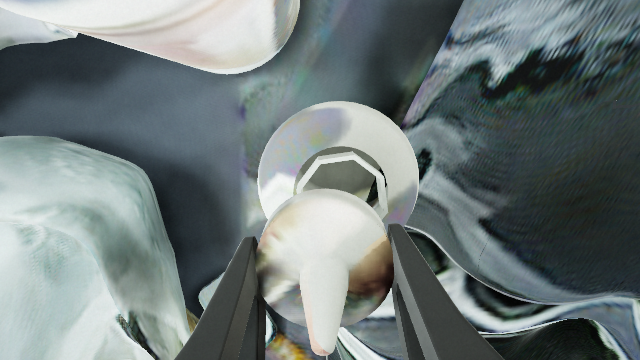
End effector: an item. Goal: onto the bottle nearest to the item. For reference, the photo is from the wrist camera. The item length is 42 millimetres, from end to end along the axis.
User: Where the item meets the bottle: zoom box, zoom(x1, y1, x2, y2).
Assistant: zoom(160, 20, 500, 360)
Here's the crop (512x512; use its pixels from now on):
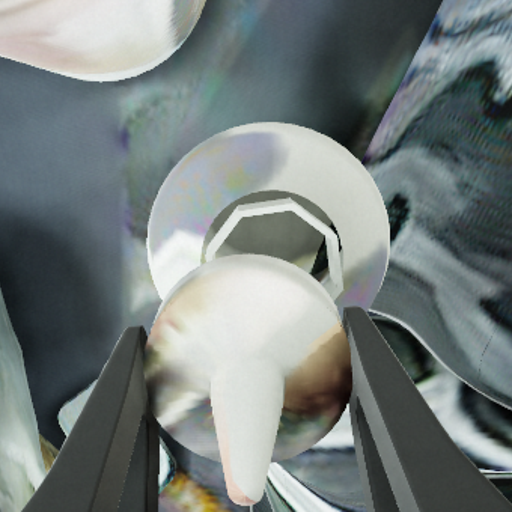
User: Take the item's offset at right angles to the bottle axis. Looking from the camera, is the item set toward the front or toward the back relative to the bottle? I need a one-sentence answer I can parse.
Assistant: It is set toward the back.
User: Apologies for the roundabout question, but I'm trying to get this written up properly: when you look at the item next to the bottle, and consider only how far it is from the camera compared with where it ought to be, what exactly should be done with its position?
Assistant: Move it closer to the camera
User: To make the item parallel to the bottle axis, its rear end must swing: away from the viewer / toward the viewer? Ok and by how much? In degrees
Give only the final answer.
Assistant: 7° toward
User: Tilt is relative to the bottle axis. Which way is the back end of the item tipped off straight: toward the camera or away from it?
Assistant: The back end is tipped away from the camera.
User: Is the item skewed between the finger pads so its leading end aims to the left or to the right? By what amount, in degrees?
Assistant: 1° right
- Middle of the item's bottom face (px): (247, 342)
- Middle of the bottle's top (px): (275, 272)
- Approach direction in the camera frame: [0.00, -0.19, 0.98]
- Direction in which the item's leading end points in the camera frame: [0.02, -0.31, 0.95]
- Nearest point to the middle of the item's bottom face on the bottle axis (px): (280, 294)
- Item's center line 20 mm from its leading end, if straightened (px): (249, 386)
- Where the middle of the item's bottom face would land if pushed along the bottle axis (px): (246, 314)
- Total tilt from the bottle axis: 7°
